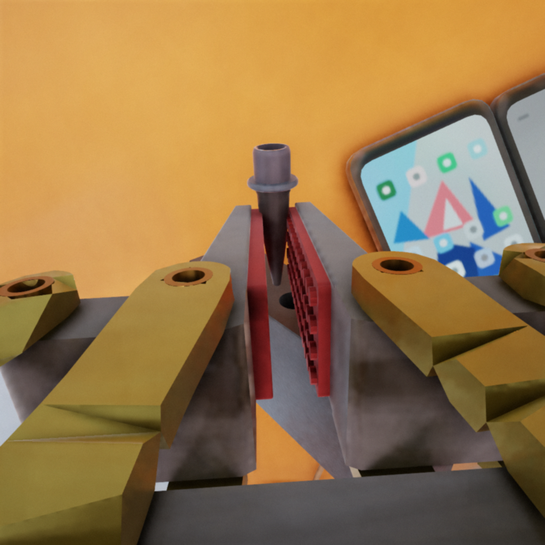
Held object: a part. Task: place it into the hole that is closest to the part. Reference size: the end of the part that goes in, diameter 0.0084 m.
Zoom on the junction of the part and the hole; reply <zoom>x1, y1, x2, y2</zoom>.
<zoom>200, 170, 410, 380</zoom>
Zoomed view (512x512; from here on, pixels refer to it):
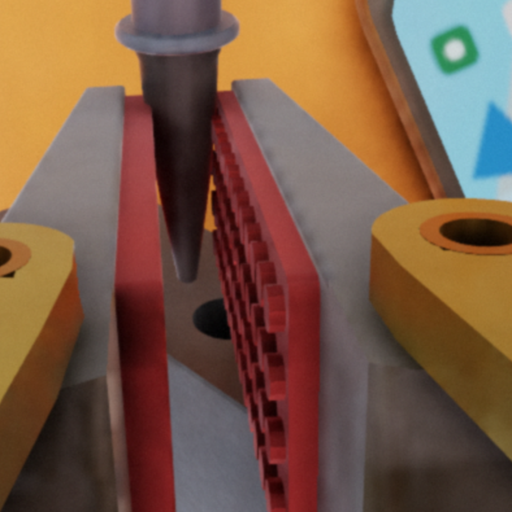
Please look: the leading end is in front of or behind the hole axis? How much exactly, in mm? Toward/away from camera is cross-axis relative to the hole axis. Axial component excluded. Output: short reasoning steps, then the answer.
Leading end at (187, 279), hole at (228, 318)
Gap along the axis ≈ 8.7 mm
Pushed straight in, it lands at (189, 335)
Its miss has a component of 17.0 px toward the viewer
Scale that way ≈ 4.3 px/mm
Offset = 17.0 / 4.3 = 4.0 mm
Answer: in front, 4.0 mm
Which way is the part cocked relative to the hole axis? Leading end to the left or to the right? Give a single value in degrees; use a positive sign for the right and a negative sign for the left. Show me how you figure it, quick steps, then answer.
Leading end at (187, 279)
30 mm back along its center line: (178, 52)
If it were straight, that would be at (181, 52)
The difference has a component of 3.5 px to the left
At about 9.0 px/mm, that's 3.5 / 9.0 = 0.4 mm
Its rear end leans asin(0.4 / 30) = 1° that way, so its leading end points to the right
Answer: 1
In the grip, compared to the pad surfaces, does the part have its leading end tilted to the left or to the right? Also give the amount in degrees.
0°
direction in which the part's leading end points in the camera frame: [0.04, 0.86, 0.51]
